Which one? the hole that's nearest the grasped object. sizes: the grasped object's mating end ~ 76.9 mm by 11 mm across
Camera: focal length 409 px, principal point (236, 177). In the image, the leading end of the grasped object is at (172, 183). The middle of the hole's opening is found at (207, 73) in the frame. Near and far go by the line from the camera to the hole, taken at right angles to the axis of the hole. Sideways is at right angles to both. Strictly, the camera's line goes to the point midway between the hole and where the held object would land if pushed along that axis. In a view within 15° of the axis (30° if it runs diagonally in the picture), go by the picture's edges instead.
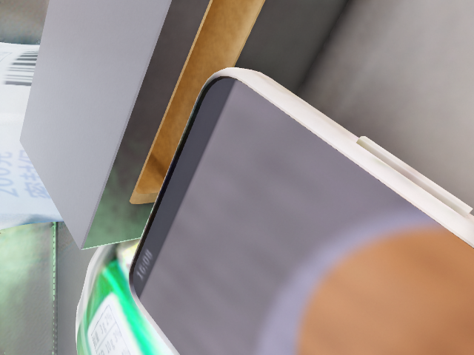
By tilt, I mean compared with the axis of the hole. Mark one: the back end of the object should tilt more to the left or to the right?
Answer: left

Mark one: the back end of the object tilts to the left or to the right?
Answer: right

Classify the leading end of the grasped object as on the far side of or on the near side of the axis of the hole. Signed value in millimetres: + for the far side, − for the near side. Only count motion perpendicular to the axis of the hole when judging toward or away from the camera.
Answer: 13.3

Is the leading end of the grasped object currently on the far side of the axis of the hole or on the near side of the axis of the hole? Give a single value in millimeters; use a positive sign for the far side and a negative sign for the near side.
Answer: 13.3

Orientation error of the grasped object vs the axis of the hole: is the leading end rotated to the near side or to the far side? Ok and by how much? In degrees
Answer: Near side, 3°

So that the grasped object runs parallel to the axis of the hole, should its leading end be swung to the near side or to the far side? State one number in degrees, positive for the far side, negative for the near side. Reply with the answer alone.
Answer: 3

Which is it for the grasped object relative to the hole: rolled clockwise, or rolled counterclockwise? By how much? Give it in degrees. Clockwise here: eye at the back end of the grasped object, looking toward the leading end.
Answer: 0°

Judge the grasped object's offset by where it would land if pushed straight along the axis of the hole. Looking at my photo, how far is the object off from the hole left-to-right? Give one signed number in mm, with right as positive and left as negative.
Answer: -26.6 mm

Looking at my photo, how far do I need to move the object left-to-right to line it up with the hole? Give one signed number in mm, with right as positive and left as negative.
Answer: +26.6 mm
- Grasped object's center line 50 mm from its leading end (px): (308, 321)
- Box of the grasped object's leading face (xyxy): [127, 73, 226, 270]
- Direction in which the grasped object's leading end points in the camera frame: [-0.66, -0.59, 0.46]
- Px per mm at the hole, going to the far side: 2.8
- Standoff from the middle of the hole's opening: 8.3 mm
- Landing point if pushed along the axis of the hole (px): (157, 165)
